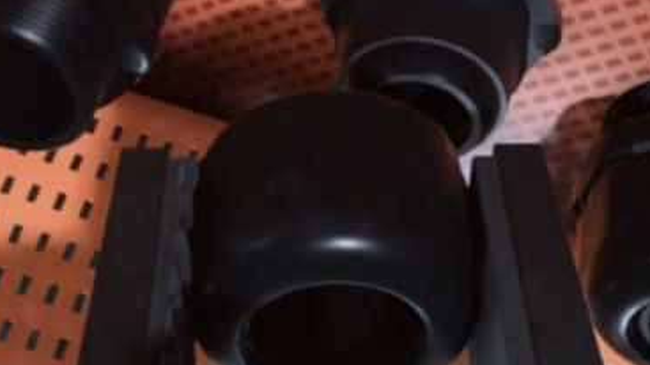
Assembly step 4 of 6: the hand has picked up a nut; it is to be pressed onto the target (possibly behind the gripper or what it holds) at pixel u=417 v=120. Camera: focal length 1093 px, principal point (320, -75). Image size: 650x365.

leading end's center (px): (330, 181)
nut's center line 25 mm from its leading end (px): (335, 332)
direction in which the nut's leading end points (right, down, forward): [-0.02, -0.58, 0.81]
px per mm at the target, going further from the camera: 4.3
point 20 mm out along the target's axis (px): (400, 224)
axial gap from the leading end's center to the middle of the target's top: 15.8 mm
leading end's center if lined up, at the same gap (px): (404, 200)
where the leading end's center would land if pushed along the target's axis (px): (349, 102)

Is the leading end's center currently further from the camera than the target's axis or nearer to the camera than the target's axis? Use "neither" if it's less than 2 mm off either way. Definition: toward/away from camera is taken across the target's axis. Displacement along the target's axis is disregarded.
neither

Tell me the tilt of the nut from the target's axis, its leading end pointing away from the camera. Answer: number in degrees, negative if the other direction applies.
4.0

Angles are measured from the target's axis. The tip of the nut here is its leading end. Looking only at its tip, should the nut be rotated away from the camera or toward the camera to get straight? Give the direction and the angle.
Toward the camera, 4.0°

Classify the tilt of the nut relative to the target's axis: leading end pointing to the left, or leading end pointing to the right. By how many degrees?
left, 12.0 degrees
